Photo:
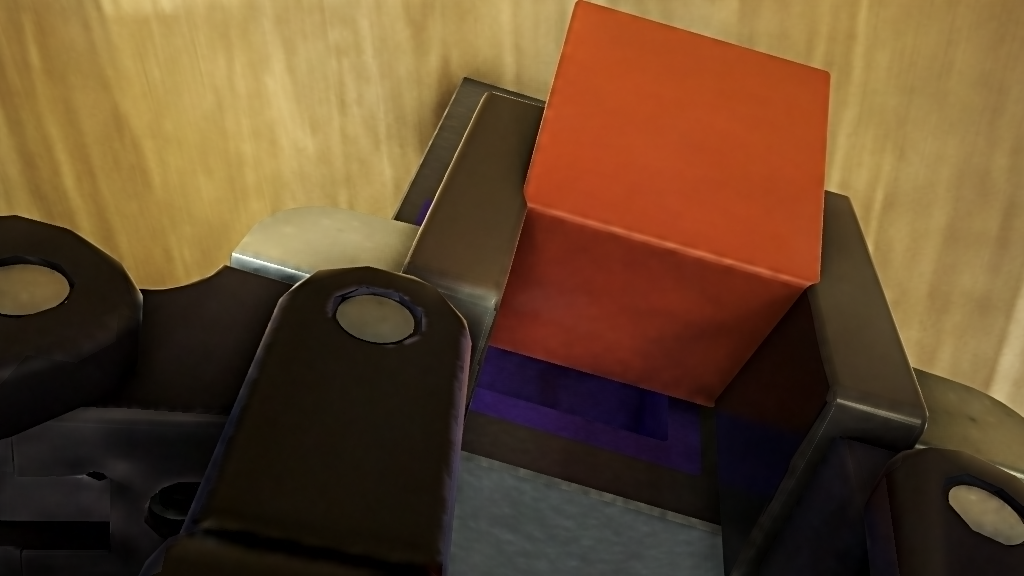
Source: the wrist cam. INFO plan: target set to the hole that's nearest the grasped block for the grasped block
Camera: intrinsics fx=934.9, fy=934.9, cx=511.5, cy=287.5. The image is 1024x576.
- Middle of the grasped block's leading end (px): [615, 277]
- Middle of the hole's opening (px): [545, 319]
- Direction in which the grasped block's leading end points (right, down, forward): [-0.16, 0.50, 0.85]
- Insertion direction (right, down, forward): [-0.25, 0.79, 0.57]
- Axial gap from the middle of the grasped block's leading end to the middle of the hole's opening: 8.9 mm
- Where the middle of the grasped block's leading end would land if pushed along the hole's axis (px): [592, 337]
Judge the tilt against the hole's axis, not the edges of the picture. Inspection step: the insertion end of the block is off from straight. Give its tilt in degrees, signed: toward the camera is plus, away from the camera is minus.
-23.7°
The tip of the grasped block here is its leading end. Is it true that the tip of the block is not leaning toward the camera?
Yes
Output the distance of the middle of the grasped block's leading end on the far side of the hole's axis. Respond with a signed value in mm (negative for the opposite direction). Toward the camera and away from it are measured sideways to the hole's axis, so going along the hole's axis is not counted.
-0.2
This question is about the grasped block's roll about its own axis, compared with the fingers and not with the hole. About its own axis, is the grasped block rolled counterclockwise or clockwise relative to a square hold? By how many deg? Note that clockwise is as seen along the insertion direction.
0.6° counterclockwise
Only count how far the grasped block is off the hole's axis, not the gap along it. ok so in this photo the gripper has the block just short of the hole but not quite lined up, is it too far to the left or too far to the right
too far to the right
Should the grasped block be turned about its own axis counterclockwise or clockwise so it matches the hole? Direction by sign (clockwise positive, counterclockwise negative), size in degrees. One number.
0.4
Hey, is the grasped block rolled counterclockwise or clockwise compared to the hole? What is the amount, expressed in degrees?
0.4° counterclockwise
